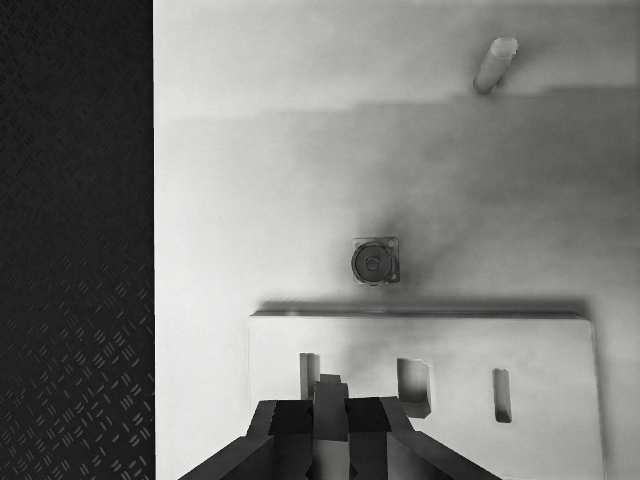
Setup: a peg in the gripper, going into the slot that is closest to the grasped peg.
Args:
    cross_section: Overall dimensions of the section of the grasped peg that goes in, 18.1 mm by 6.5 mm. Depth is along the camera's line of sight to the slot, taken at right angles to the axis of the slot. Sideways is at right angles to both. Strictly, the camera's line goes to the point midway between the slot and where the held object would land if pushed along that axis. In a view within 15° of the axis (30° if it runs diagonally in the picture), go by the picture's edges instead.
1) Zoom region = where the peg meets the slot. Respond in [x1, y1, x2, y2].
[280, 300, 450, 470]
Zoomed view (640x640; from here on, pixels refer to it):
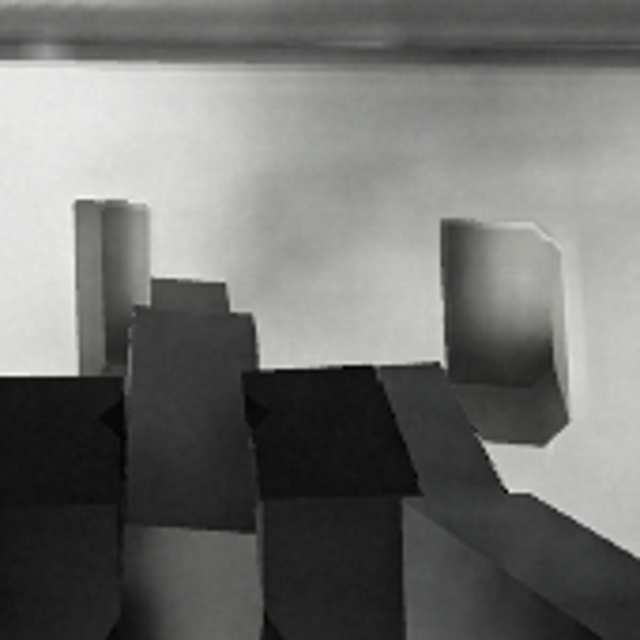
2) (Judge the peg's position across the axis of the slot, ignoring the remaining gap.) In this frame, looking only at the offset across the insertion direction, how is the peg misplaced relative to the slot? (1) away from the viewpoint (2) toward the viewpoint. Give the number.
2
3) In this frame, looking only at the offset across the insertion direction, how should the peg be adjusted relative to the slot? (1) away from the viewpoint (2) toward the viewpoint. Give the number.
1
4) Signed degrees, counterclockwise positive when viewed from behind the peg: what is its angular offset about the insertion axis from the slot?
-6.2
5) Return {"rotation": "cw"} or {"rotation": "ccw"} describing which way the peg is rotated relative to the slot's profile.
{"rotation": "cw"}
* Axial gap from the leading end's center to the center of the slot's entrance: 14.1 mm
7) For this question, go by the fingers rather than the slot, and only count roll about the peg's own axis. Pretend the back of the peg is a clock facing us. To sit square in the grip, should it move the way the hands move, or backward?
It should move backward, 5.9°.
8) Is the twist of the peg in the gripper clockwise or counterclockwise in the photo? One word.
clockwise
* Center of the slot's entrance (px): (114, 306)
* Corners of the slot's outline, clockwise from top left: (72, 199), (149, 202), (156, 416), (79, 410)
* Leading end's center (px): (181, 387)
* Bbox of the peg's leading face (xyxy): [135, 276, 226, 498]
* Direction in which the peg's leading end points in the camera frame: [0.00, 0.03, 1.00]
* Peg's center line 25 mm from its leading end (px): (190, 600)
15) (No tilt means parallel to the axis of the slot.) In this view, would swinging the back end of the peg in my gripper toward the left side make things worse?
No
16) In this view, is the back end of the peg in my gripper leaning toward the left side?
No
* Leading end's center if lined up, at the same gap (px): (73, 376)
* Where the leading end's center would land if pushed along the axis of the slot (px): (208, 314)
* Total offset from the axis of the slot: 9.5 mm
